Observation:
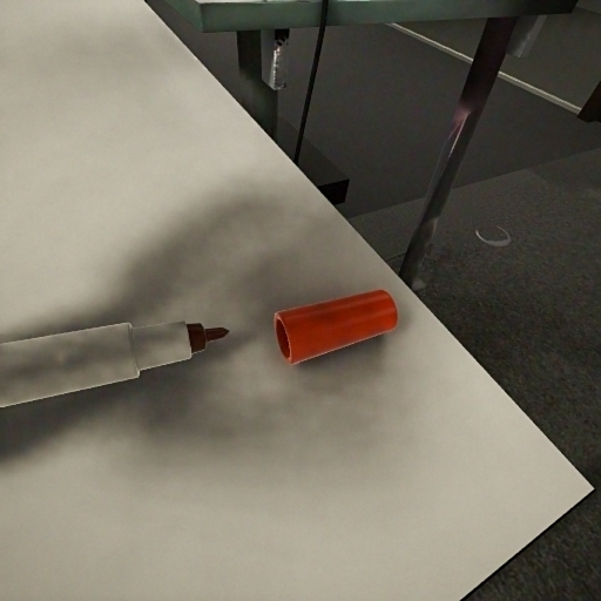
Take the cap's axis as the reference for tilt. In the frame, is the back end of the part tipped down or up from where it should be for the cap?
up
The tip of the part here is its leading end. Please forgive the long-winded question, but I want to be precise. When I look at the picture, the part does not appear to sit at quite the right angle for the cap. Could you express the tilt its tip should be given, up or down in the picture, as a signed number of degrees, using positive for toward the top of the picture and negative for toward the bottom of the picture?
+4°
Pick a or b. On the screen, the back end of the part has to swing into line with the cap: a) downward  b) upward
a
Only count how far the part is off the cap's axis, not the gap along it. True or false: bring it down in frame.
True
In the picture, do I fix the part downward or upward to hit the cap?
Fix it downward in the picture.
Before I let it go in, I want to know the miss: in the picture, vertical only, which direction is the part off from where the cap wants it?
Up
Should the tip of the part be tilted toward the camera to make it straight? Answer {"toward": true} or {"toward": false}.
{"toward": true}
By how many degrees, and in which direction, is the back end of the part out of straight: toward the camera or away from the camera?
4°, toward the camera
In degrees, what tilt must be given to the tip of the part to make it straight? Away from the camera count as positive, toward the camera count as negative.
-4°
